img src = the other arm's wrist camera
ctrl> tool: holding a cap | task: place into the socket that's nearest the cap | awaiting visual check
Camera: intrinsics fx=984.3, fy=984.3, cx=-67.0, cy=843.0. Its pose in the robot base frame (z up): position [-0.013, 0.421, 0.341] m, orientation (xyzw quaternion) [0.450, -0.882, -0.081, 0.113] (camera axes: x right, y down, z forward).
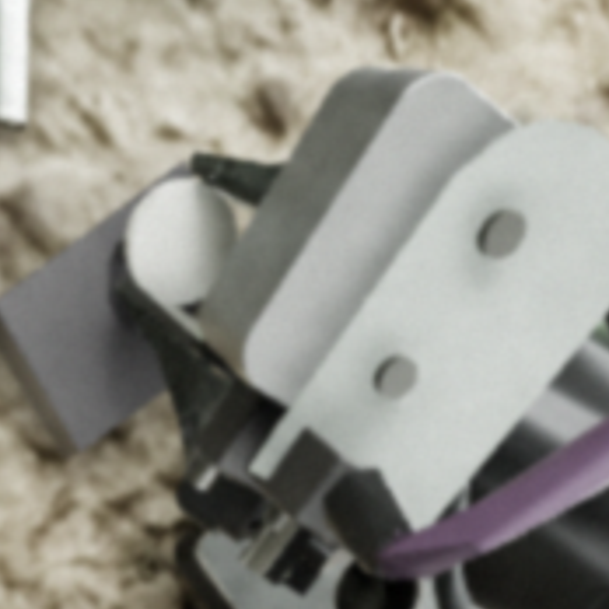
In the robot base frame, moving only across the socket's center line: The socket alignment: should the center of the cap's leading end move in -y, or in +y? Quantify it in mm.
+y, 4.4 mm

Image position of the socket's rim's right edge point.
(210, 283)

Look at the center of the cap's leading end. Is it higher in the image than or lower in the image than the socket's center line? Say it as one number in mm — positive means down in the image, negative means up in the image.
-7.3

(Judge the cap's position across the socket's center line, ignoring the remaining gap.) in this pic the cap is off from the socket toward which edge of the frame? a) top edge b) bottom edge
a

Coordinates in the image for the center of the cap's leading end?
(176, 240)

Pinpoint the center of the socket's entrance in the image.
(158, 281)

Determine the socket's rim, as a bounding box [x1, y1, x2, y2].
[107, 221, 210, 340]

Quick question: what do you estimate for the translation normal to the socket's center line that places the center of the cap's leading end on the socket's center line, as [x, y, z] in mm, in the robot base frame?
[-5.8, 4.4, 0.0]

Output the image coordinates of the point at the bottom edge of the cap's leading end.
(170, 299)

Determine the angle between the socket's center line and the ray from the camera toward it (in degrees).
24 deg

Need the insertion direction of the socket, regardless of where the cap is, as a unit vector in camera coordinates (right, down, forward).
[-0.13, -0.24, 0.96]

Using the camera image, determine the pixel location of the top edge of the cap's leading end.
(182, 178)

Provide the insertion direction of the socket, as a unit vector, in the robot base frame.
[0.00, 0.00, -1.00]

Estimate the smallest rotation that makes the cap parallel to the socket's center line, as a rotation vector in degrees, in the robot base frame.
[22, 12, 0]

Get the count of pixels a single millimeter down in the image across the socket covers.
3.6

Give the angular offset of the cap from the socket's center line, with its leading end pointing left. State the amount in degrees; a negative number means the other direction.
-10

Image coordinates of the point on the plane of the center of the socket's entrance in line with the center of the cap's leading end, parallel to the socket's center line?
(161, 254)

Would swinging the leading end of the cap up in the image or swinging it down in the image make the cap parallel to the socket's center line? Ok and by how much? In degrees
Down, 22 deg

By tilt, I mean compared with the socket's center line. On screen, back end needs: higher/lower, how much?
Higher, 22°

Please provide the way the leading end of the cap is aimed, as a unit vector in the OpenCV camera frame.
[0.06, -0.59, 0.80]

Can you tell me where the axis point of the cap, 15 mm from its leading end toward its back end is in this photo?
(183, 246)

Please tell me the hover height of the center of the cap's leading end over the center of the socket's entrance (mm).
12.4 mm

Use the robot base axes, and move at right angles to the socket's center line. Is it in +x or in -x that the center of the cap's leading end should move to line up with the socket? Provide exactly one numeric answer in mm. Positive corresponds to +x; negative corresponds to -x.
-5.8
